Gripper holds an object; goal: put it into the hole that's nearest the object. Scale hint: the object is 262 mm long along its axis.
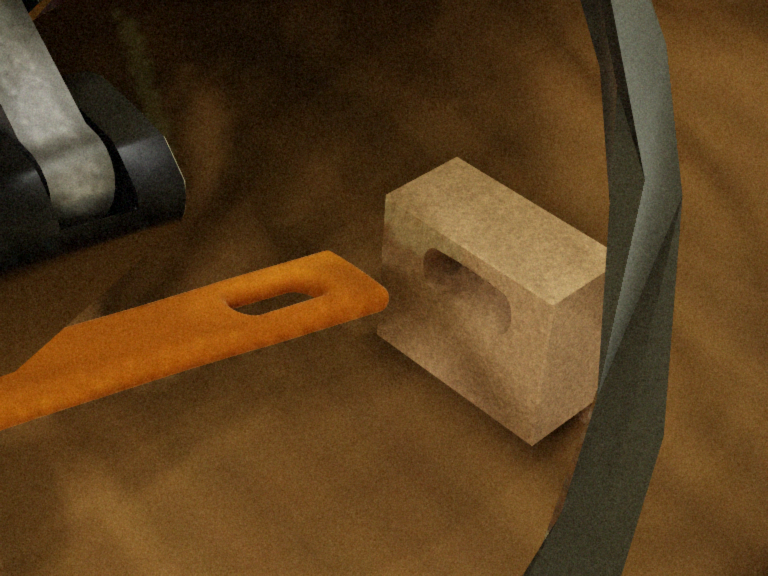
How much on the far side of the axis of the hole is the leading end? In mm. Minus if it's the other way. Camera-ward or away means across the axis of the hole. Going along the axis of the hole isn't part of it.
11.6

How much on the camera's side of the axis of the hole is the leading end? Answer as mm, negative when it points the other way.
-11.6

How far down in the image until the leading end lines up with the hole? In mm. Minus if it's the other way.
15.2

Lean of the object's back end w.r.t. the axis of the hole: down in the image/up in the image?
Up

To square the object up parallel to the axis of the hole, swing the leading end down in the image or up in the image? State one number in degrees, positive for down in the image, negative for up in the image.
-9

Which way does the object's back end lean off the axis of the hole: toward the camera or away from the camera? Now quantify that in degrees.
Toward, 13 deg

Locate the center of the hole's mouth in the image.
(466,289)

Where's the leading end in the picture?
(359,278)

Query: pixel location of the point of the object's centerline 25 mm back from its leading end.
(283,299)

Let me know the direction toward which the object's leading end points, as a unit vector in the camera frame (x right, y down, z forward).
[0.67, -0.20, 0.72]

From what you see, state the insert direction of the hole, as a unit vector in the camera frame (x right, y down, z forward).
[0.72, -0.42, 0.56]

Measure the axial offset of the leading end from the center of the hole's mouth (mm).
16.8 mm

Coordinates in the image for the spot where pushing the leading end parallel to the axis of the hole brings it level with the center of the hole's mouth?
(409,249)
